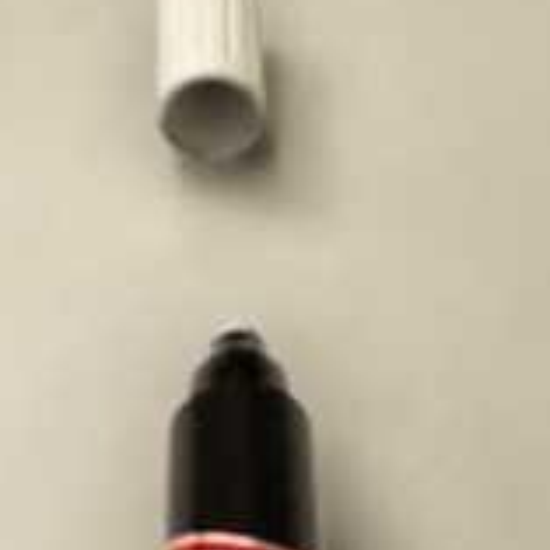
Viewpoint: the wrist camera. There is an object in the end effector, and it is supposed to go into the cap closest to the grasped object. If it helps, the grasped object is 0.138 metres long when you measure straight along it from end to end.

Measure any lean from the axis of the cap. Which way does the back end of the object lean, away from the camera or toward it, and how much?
Toward the camera, 11 degrees.

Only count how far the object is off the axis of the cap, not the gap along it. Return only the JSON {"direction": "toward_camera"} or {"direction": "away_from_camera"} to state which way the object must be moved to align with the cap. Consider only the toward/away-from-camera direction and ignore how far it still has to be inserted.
{"direction": "away_from_camera"}

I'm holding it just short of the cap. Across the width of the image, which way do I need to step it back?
To the left.

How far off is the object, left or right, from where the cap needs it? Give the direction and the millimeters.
2.4 mm right
